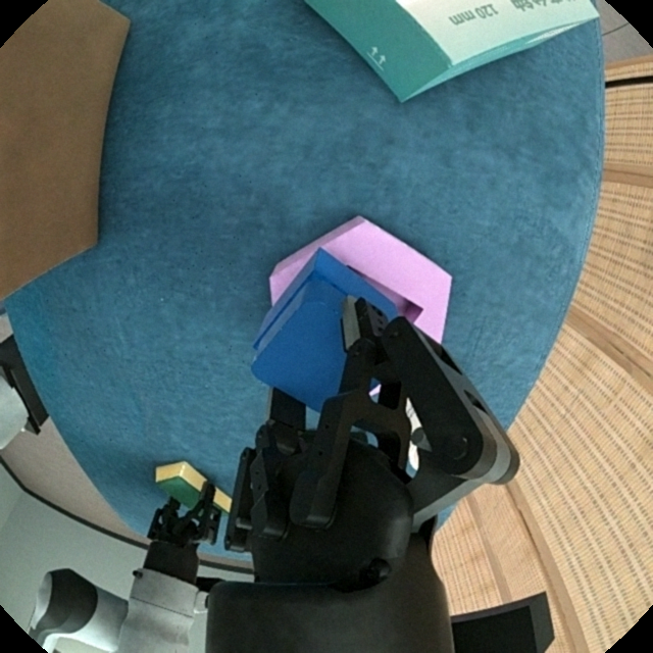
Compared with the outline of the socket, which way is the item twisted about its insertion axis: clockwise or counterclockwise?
It's twisted clockwise.
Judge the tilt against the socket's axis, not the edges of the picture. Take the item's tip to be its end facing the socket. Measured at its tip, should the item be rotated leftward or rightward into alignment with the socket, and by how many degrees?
Leftward, 5°
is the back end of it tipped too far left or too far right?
left
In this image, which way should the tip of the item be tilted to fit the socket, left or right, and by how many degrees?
Left, 5 degrees
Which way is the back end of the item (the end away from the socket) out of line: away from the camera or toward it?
Away from the camera
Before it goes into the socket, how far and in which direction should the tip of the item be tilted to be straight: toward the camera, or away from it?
5° away from the camera
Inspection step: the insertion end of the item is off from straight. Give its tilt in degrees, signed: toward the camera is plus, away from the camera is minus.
5°
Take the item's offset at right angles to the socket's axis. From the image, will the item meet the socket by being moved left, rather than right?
No
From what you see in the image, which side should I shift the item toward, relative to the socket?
The right
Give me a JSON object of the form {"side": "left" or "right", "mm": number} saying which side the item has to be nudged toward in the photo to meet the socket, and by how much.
{"side": "right", "mm": 22.1}
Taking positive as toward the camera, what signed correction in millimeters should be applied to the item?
-24.3 mm
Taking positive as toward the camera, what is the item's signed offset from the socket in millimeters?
+24.3 mm
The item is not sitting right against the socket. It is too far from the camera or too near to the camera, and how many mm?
Too near to the camera, by 24.3 mm.
